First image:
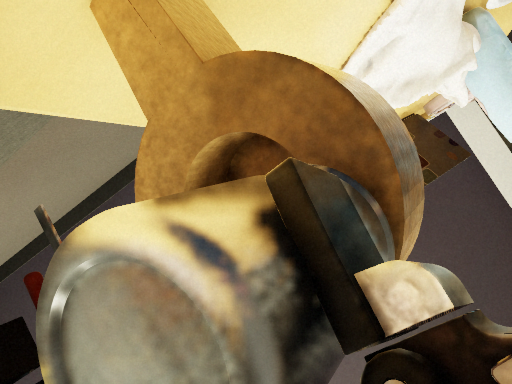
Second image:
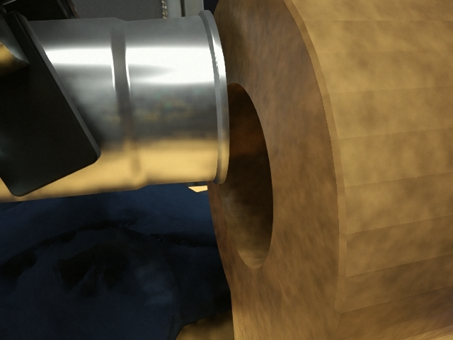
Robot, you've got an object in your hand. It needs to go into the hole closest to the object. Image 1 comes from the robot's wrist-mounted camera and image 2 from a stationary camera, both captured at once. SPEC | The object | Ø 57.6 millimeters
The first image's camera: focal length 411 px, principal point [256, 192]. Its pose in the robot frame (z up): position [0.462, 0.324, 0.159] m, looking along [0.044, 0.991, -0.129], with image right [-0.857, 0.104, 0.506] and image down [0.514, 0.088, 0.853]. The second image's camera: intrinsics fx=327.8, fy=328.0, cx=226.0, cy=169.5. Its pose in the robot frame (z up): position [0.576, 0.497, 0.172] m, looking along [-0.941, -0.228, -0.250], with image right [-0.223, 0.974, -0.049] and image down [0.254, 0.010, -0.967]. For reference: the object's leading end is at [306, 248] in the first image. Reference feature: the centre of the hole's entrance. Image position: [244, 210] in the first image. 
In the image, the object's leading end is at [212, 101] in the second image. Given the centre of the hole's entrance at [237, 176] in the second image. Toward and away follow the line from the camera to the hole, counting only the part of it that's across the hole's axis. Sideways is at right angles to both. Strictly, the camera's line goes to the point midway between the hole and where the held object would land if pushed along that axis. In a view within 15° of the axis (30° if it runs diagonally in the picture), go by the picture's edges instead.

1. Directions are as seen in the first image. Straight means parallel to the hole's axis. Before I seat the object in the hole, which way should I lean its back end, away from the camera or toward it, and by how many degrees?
Away from the camera, by 4 degrees.
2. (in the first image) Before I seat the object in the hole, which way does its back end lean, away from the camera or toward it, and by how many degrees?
Toward the camera, by 4 degrees.
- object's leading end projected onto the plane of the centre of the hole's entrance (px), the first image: [310, 245]
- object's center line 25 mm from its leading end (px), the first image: [276, 268]
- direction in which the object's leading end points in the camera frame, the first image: [0.45, -0.11, 0.88]
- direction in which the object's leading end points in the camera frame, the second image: [0.98, -0.11, 0.17]
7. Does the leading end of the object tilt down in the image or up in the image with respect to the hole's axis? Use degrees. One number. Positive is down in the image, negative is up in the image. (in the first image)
1
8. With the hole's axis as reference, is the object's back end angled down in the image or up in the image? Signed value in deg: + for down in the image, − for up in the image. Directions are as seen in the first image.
-1
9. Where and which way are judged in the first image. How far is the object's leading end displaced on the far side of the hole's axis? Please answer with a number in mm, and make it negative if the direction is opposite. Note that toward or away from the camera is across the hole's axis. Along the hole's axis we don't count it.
-18
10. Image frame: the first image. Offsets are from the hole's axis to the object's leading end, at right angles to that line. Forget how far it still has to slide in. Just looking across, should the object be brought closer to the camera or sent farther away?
farther away
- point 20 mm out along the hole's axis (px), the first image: [213, 222]
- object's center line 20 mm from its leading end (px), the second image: [153, 106]
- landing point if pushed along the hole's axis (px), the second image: [221, 101]
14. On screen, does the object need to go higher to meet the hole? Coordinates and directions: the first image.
Yes
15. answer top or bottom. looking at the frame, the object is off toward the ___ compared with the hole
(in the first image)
bottom
